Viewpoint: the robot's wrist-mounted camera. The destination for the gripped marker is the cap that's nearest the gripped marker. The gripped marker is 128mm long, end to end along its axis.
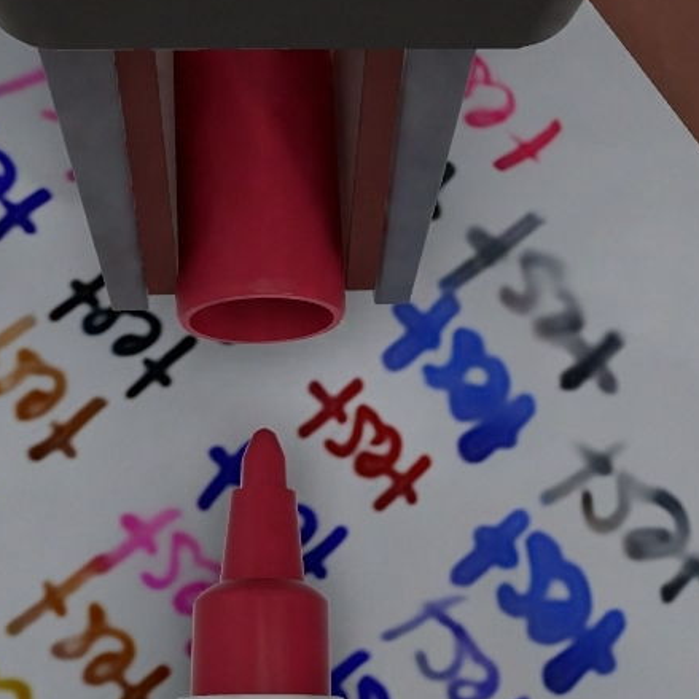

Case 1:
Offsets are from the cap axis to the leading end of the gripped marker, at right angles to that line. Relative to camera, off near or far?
Far
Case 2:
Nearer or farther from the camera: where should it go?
nearer
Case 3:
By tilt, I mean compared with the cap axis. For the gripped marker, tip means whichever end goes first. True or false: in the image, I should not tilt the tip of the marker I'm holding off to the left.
False
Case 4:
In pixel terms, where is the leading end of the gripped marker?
[264, 426]
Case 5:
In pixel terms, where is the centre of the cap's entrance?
[261, 320]
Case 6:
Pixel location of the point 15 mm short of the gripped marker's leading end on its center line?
[262, 575]
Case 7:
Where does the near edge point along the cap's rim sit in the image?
[261, 297]
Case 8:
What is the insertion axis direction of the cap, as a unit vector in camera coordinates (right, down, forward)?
[-0.06, -0.97, 0.23]
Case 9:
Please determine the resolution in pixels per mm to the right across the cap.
10.4
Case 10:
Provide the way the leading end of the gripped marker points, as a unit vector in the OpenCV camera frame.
[-0.01, -0.97, 0.24]
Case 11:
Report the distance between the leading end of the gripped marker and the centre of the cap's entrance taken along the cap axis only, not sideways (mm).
9
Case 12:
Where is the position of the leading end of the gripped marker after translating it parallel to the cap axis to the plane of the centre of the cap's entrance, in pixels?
[261, 343]
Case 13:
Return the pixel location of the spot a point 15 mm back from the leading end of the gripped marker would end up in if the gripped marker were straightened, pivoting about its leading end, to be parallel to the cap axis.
[270, 575]
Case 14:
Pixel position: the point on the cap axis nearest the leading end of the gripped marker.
[265, 408]
